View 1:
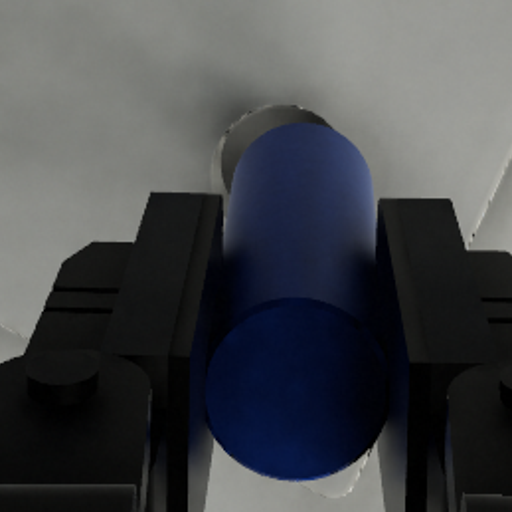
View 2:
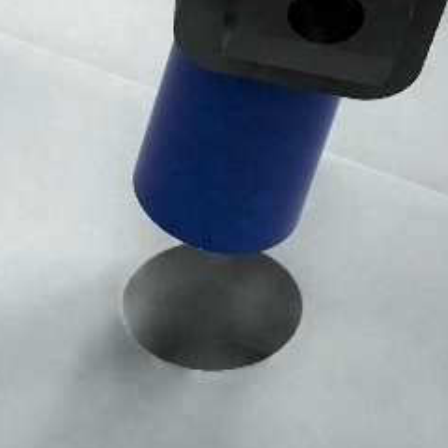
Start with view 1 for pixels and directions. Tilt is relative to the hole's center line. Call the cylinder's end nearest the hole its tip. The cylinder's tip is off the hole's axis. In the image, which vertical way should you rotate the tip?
Down
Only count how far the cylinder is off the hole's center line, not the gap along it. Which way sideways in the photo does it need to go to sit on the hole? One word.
left
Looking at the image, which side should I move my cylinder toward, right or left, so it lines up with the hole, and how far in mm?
Left, 3 mm
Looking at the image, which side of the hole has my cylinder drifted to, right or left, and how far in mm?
Right, 3 mm
